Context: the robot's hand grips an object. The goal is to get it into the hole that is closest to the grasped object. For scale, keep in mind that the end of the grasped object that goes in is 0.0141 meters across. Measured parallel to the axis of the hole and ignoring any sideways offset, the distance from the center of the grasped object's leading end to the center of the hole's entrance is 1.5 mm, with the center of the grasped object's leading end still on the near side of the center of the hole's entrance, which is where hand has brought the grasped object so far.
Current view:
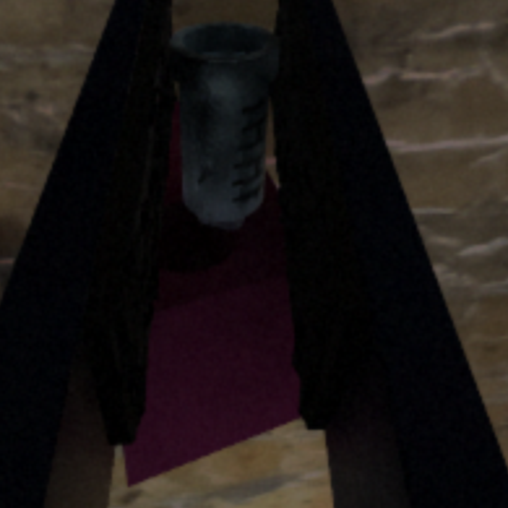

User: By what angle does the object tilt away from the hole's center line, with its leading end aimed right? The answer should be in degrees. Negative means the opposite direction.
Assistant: -1
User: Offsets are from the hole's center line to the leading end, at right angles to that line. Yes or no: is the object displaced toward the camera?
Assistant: No
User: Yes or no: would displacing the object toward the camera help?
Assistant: Yes
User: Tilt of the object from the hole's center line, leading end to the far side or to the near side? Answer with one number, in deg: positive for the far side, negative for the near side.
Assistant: 0
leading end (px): (223, 217)
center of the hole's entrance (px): (190, 233)
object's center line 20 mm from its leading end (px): (224, 115)
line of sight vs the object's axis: 50°
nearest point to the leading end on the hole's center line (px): (189, 225)
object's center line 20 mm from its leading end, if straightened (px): (222, 116)
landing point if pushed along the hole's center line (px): (223, 223)
